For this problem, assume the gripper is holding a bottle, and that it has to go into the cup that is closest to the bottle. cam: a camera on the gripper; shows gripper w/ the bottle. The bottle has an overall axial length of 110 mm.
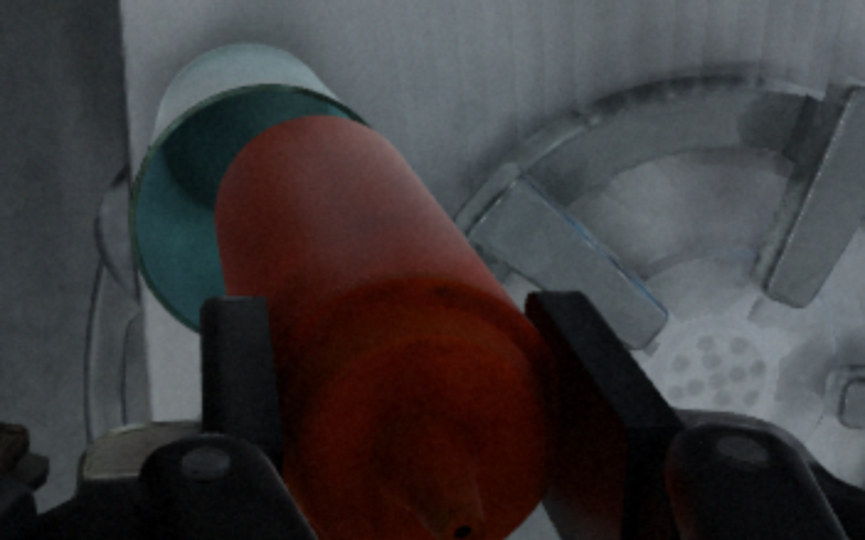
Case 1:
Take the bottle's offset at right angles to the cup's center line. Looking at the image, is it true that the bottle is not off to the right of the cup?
No

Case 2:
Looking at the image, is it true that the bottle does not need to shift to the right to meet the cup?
Yes

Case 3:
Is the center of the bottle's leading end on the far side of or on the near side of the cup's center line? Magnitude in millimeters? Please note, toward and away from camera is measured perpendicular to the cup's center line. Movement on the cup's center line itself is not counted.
Near side, 0.5 mm

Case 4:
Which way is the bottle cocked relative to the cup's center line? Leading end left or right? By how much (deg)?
Left, 1°

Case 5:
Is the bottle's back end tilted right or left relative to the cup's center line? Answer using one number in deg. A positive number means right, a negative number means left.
1
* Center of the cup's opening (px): [267, 220]
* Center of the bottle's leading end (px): [316, 213]
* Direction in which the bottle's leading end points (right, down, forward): [-0.06, -0.23, 0.97]
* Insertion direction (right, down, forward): [-0.04, -0.23, 0.97]
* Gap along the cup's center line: 5.6 mm
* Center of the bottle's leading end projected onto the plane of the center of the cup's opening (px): [312, 204]
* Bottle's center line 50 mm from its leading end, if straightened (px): [355, 320]
